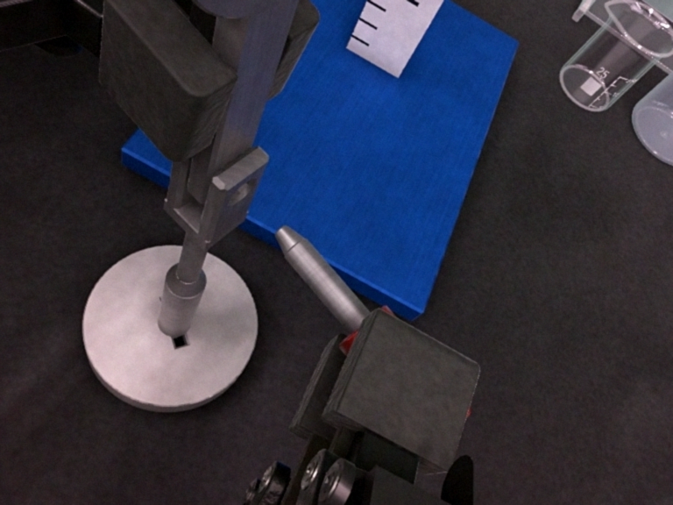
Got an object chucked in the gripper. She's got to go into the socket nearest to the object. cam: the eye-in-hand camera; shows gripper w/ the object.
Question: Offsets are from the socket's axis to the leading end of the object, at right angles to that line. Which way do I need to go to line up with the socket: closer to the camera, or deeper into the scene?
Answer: Deeper into the scene.
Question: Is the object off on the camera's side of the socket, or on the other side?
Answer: the camera's side
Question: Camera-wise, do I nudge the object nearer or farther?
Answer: farther
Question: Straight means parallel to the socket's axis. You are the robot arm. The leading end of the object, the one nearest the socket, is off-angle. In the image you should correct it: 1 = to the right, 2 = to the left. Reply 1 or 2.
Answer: 2
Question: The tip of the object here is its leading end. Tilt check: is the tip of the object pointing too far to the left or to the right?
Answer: right
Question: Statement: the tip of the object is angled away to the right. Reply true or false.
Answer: true
